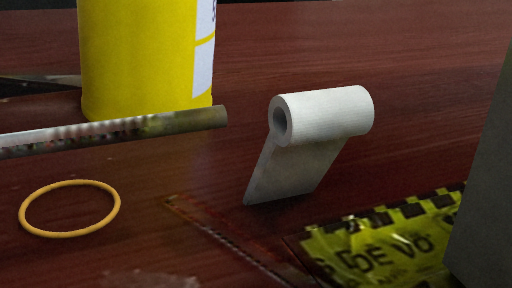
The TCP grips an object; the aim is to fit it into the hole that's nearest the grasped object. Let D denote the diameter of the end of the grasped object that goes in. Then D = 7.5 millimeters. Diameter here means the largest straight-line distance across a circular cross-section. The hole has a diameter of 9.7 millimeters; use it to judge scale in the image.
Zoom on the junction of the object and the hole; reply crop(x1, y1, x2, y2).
crop(120, 20, 340, 240)
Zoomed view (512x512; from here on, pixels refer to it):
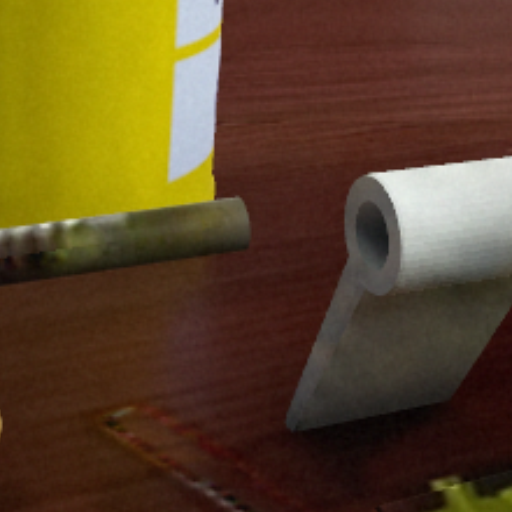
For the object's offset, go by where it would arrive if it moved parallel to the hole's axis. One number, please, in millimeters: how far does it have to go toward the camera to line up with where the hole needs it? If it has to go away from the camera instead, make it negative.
+7 mm
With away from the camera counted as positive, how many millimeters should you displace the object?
-7 mm
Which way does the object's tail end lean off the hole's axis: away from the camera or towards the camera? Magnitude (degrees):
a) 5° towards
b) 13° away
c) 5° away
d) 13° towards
c
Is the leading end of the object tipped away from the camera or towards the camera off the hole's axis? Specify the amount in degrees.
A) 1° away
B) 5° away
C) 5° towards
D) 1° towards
C
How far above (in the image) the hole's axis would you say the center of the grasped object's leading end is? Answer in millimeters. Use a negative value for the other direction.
+4
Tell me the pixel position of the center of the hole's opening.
[371, 235]
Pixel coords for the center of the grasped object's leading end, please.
[241, 223]
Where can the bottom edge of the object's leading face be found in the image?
[245, 250]
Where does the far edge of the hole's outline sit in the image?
[356, 237]
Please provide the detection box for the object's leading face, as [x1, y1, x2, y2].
[233, 197, 250, 250]
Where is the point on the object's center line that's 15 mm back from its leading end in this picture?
[135, 239]
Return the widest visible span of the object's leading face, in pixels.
54
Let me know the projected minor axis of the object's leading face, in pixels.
16
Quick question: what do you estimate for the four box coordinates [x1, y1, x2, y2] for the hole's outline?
[355, 200, 388, 270]
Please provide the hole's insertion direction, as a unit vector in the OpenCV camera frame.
[0.90, -0.14, 0.41]
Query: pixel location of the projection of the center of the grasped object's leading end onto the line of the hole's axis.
[266, 250]
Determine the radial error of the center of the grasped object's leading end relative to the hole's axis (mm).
9
